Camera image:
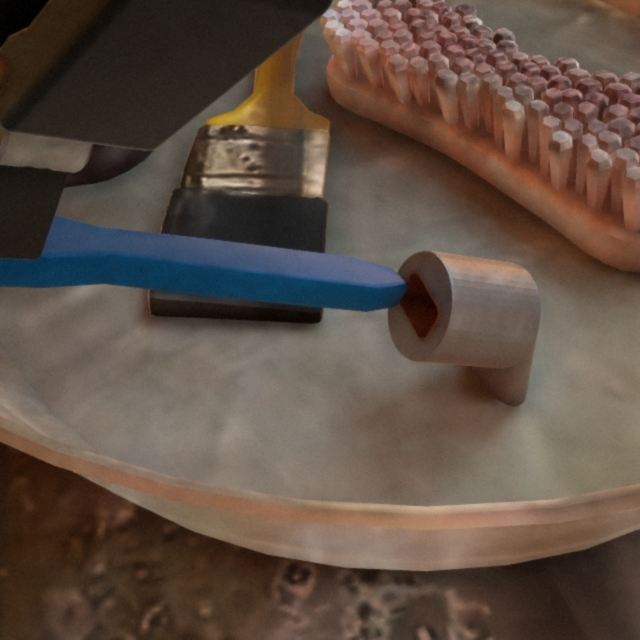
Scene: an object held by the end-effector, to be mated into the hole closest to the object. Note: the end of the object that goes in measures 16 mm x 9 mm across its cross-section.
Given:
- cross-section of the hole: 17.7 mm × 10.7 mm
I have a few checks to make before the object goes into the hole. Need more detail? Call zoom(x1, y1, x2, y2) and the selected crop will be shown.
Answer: zoom(160, 120, 470, 430)
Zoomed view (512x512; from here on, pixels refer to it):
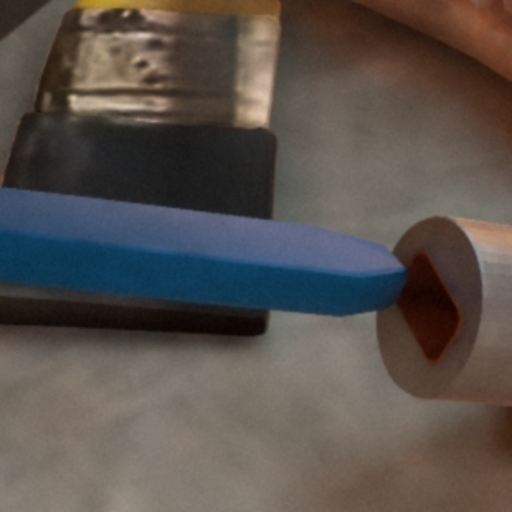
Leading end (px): (388,277)
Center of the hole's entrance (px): (426,306)
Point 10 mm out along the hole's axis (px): (376,300)
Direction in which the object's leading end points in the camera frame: [0.79, 0.07, 0.60]
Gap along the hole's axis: 2.1 mm
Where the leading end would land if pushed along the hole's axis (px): (399,279)
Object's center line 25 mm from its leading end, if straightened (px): (259,262)
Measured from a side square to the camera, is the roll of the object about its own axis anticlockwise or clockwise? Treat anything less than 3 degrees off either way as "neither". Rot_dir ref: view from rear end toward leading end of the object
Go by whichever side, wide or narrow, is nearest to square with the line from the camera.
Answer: Clockwise
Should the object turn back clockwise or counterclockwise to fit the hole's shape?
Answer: clockwise
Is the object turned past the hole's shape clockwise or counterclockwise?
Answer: counterclockwise
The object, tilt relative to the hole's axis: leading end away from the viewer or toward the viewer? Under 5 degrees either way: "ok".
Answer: Away
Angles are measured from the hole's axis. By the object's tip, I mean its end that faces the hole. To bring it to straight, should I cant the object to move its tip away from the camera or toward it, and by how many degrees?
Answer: Tip toward the camera, 7°
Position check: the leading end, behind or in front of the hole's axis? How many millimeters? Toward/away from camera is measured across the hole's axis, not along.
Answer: Behind, 8.9 mm
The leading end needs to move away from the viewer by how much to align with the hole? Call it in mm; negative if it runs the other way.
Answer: -8.9
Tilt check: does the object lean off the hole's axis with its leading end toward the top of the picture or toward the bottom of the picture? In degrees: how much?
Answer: Up, 1 degree
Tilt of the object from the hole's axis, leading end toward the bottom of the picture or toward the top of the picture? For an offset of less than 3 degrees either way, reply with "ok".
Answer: ok
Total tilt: 7 degrees
